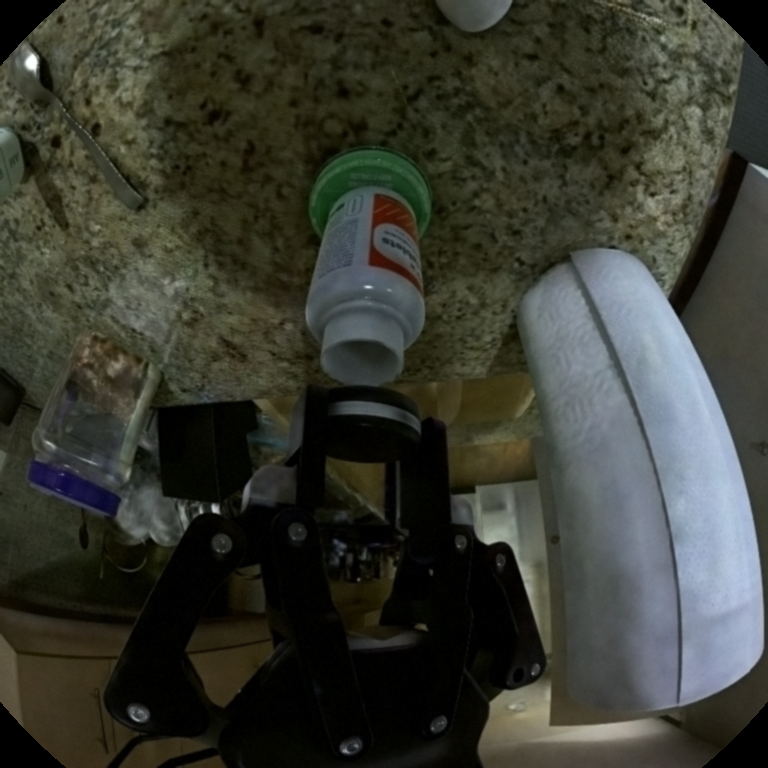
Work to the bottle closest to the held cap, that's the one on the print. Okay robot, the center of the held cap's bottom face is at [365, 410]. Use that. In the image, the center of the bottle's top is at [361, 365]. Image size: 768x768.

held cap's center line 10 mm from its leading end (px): [363, 436]
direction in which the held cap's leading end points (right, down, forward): [0.04, -0.87, 0.48]
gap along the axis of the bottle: 17.1 mm
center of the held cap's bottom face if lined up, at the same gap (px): [359, 405]
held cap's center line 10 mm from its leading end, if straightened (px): [363, 436]
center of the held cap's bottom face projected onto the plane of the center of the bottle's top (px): [366, 371]
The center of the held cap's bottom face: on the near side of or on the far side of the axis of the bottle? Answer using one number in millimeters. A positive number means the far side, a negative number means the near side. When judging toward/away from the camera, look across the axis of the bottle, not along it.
4.0
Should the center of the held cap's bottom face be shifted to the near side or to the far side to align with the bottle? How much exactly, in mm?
4.0 mm to the near side
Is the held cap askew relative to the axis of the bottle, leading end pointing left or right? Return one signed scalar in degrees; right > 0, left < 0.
1
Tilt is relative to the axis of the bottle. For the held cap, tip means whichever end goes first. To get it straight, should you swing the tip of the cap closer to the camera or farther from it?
farther
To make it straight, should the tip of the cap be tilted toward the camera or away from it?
The tip should be tilted 4° away from the camera.
